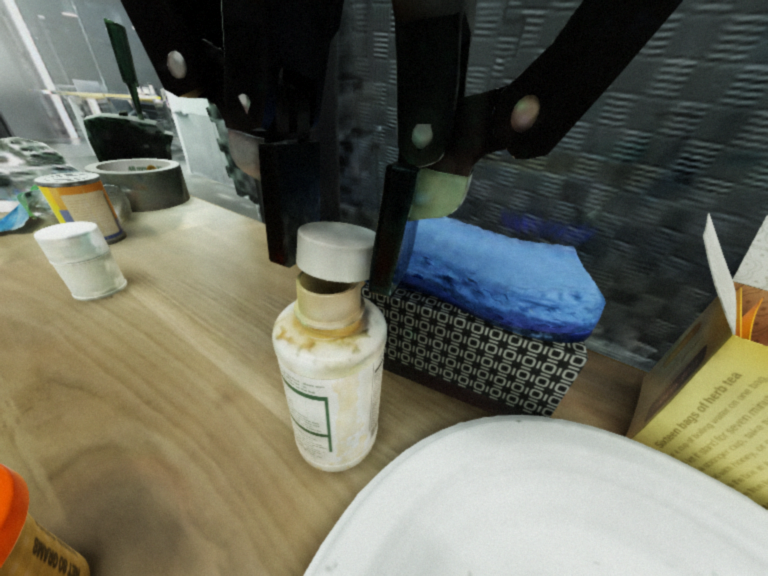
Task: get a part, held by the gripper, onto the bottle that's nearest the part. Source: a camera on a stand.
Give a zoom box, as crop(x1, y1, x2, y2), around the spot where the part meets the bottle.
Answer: crop(230, 190, 370, 330)
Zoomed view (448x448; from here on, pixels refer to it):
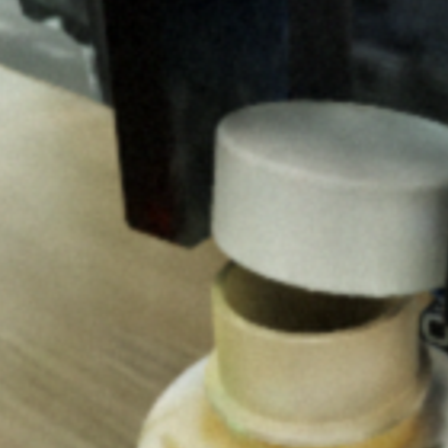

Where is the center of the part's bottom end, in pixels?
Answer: (348, 239)

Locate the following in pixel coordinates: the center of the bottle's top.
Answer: (315, 281)

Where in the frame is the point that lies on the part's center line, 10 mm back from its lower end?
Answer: (357, 147)

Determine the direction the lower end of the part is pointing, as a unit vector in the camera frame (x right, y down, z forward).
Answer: [-0.16, 0.89, 0.44]

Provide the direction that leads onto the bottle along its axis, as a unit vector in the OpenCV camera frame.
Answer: [-0.06, 0.83, 0.55]

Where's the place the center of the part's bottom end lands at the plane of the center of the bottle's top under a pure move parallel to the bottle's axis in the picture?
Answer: (349, 275)

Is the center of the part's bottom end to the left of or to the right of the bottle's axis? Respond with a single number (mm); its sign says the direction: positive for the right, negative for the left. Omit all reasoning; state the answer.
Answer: 3.6

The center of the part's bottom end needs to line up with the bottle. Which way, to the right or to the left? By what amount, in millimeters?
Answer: left, 3.6 mm

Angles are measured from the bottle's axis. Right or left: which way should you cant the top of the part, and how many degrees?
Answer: Left, 7 degrees

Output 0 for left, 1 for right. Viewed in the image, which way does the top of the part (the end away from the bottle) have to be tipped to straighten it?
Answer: 0

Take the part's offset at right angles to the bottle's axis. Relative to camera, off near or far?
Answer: Far

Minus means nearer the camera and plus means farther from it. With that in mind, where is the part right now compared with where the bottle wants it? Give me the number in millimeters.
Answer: +1.2 mm

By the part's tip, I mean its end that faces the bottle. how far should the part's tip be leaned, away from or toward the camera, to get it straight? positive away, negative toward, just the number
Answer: +6°

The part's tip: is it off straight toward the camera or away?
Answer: Toward, by 6°.

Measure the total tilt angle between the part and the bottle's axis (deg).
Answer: 9°
